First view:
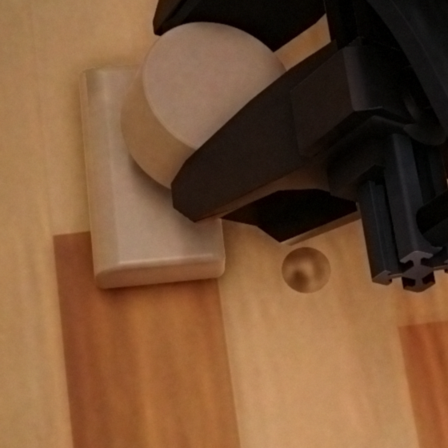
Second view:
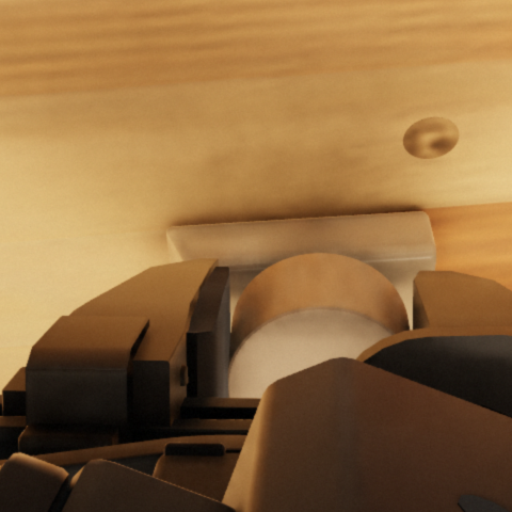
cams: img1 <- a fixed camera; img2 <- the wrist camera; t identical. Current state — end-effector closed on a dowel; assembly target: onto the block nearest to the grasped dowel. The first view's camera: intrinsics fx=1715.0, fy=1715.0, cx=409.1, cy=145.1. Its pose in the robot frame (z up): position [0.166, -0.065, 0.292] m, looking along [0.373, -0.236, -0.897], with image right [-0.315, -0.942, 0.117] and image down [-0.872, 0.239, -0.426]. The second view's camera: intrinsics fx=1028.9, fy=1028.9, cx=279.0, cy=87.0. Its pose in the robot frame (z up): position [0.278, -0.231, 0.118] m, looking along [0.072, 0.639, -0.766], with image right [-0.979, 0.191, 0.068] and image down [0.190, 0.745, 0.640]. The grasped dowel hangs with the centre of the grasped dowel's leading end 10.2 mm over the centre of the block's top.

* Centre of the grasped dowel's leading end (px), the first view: [195, 131]
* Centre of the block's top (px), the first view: [154, 159]
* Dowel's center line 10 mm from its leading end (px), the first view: [212, 101]
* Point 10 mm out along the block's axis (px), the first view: [153, 135]
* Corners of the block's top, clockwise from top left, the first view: [86, 64], [201, 55], [224, 258], [103, 270]
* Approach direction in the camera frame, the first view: [-0.12, 0.43, 0.90]
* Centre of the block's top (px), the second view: [313, 303]
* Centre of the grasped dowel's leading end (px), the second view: [319, 327]
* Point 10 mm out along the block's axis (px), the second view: [319, 354]
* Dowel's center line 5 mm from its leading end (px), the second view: [320, 347]
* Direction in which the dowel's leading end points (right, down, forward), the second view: [0.02, -0.38, 0.92]
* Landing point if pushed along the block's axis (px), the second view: [313, 275]
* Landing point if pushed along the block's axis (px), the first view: [194, 155]
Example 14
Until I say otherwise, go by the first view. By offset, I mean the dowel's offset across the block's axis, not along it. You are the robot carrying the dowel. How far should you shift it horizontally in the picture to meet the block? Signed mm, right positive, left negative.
-7.3 mm
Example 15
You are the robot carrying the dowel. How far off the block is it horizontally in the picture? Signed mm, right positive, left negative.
+7.3 mm
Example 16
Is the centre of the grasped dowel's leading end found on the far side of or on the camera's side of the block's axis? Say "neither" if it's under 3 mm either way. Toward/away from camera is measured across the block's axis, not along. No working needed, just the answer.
neither
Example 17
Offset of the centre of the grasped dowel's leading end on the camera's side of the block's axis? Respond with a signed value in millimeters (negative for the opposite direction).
-0.6
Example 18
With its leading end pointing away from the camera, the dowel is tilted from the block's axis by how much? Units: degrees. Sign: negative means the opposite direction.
-6
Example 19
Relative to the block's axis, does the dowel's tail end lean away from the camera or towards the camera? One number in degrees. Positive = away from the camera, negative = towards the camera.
6
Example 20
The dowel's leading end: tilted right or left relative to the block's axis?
Left
